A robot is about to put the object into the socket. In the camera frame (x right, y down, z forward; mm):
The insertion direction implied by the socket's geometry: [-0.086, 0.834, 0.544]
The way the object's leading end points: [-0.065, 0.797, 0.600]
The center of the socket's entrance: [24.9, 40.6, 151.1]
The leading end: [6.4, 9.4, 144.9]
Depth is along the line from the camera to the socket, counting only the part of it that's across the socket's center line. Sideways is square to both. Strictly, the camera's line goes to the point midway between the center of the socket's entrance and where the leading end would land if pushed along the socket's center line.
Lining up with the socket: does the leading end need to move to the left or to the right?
right
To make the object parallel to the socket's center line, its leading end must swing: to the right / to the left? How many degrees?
0°
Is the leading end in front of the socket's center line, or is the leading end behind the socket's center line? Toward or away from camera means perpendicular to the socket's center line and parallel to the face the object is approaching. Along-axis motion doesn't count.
behind
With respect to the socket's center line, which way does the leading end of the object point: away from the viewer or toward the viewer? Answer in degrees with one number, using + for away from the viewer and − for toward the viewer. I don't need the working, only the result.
4
